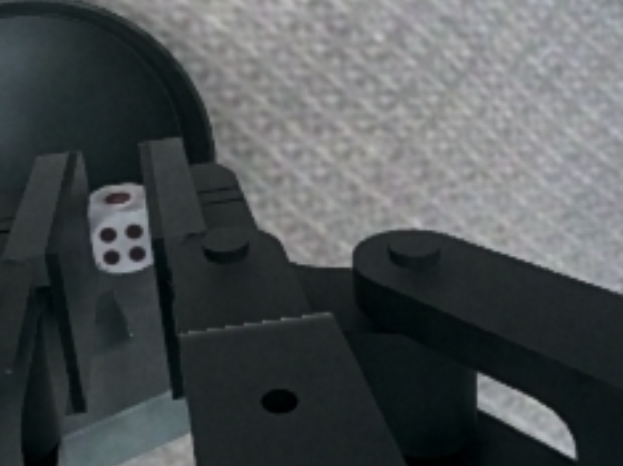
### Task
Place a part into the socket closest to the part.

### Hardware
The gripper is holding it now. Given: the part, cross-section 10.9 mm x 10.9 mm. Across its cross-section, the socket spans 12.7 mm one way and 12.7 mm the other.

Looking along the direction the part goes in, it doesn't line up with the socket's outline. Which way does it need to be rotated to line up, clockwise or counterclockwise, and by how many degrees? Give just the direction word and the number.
counterclockwise 13
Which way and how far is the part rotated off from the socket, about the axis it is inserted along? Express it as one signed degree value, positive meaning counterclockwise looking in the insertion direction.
-13°
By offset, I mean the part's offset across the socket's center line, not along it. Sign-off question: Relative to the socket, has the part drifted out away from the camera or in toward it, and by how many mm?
Out away from the camera, 2.1 mm
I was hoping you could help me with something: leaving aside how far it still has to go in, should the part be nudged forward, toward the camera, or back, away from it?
forward
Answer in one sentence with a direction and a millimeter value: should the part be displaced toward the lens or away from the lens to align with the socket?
It should be displaced 2.1 mm toward the lens.
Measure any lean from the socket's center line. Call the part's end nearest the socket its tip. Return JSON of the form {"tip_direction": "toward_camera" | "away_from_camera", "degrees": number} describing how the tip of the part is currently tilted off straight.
{"tip_direction": "toward_camera", "degrees": 8}
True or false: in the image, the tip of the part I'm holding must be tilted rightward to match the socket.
True
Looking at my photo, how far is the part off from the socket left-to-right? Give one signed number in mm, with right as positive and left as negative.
+10.1 mm
